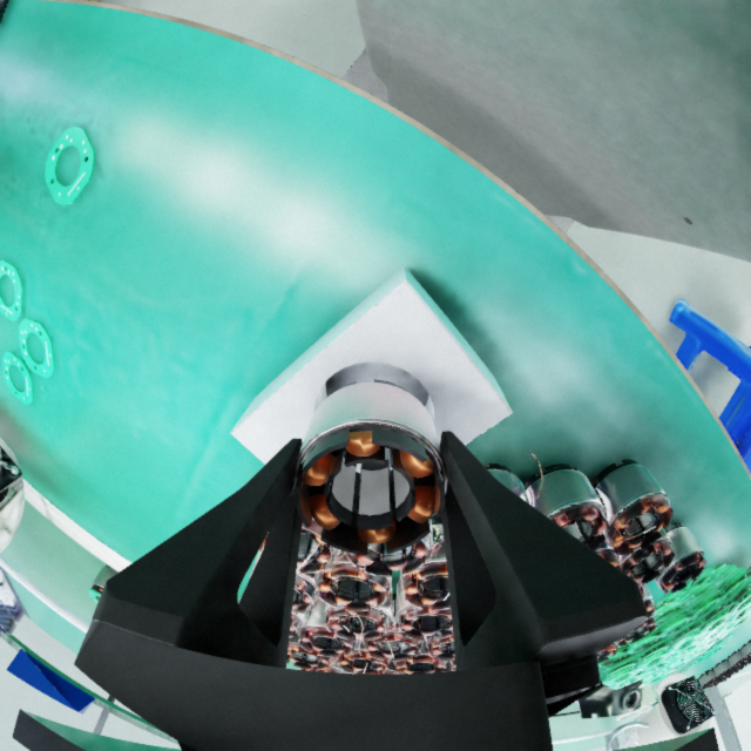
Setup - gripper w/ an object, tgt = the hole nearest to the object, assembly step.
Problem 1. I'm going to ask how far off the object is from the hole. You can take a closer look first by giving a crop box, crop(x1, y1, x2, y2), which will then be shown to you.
crop(240, 300, 530, 590)
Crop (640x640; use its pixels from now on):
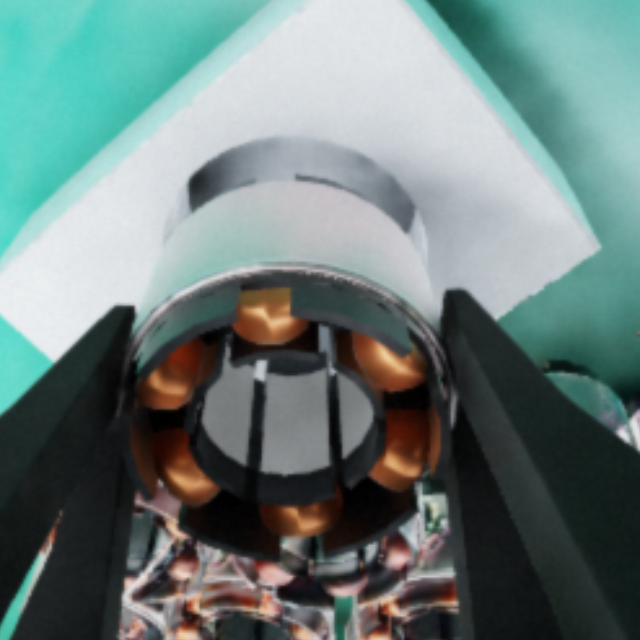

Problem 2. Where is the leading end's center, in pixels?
(290, 290)

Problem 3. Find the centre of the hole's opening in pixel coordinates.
(293, 259)

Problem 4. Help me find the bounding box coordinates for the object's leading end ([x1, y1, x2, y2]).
[167, 174, 413, 390]

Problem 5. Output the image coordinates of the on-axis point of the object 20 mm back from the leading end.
(288, 356)

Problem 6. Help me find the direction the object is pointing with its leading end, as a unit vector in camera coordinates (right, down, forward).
[0.01, -0.34, 0.94]

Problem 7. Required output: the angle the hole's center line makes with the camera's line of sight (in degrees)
31.4°

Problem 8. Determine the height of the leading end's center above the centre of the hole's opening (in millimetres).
10 mm

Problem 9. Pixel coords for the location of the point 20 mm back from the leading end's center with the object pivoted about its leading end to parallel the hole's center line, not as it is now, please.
(280, 365)

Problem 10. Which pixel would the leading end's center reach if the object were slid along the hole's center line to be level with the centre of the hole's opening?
(294, 260)

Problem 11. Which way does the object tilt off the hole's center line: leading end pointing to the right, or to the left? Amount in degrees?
left, 2.5°

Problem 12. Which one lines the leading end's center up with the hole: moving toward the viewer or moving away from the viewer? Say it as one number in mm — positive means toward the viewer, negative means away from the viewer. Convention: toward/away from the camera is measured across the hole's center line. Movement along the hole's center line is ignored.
0

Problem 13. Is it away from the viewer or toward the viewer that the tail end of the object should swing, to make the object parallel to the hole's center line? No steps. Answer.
away

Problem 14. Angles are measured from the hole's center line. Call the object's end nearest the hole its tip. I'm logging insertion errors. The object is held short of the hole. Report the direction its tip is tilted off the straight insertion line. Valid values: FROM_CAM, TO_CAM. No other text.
FROM_CAM
